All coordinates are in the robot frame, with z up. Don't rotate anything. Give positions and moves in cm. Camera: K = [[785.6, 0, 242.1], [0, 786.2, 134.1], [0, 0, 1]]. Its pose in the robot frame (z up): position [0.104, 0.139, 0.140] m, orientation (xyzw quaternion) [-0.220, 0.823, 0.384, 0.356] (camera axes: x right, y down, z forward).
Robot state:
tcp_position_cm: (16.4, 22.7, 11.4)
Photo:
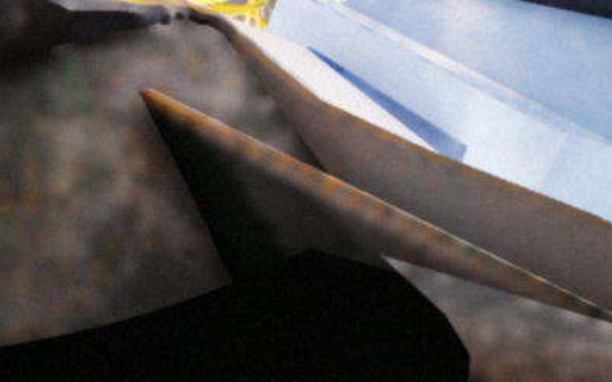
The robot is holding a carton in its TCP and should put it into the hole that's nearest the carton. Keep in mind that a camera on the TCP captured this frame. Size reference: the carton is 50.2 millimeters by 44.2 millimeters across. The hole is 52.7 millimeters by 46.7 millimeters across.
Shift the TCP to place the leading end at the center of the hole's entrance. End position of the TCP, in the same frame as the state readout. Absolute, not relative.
(16.2, 22.8, 11.1)
